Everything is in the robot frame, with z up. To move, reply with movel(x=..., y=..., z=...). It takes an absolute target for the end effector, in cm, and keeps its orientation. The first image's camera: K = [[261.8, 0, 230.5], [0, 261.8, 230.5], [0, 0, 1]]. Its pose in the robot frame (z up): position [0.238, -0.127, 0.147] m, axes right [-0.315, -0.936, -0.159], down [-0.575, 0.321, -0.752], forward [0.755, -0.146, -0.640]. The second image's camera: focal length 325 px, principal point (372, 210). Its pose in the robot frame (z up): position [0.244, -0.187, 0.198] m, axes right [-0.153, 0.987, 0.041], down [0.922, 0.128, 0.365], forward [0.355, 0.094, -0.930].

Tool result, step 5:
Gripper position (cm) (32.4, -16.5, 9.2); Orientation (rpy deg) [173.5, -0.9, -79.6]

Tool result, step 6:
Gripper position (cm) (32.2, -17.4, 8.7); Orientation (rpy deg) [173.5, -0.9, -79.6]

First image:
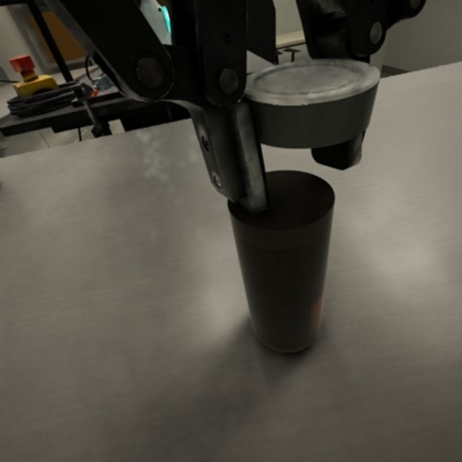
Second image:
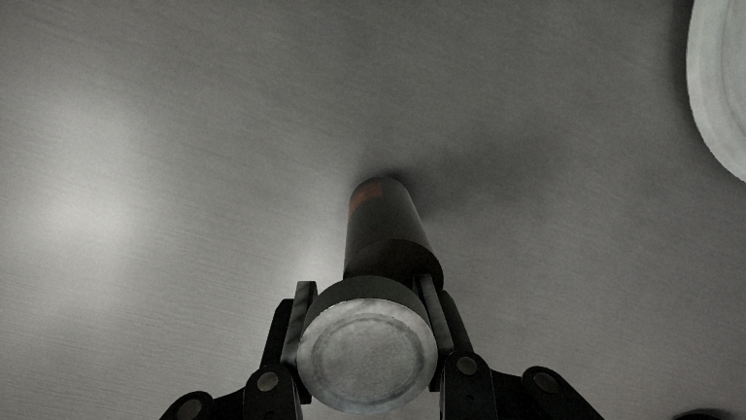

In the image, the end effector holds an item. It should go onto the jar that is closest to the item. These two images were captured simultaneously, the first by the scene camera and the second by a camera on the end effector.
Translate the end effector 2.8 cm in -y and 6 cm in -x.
movel(x=26.2, y=-20.2, z=8.7)
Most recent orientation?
[173.5, -0.9, -79.6]
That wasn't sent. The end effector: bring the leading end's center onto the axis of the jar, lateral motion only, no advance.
movel(x=32.0, y=-16.3, z=8.7)
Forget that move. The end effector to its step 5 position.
movel(x=32.4, y=-16.5, z=9.2)
